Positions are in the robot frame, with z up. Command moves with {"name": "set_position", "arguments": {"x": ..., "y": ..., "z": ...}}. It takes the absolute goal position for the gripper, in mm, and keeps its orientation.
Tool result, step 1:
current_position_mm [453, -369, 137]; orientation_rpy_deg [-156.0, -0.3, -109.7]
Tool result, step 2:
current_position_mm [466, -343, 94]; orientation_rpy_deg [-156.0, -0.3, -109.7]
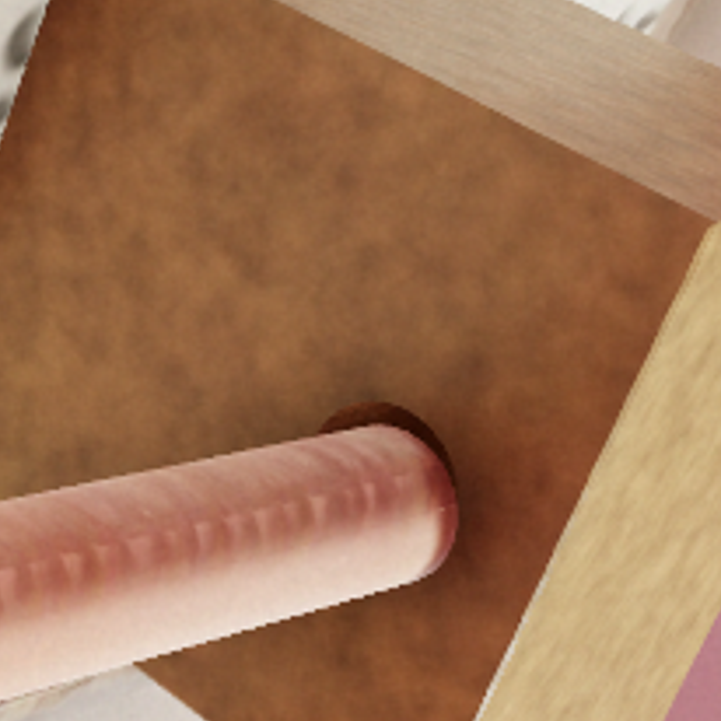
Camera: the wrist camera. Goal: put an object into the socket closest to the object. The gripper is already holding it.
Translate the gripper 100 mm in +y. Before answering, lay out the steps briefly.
Now at [466, -343, 94]
Move by [0, 100, 0]
x: 466 + 0 = 466
y: -343 + 100 = -243
z: 94 + 0 = 94
So: {"name": "set_position", "arguments": {"x": 466, "y": -243, "z": 94}}
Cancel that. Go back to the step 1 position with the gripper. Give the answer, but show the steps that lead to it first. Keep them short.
Now at [466, -343, 94]
Move by [-13, -26, 43]
x: 466 - 13 = 453
y: -343 - 26 = -369
z: 94 + 43 = 137
So: {"name": "set_position", "arguments": {"x": 453, "y": -369, "z": 137}}
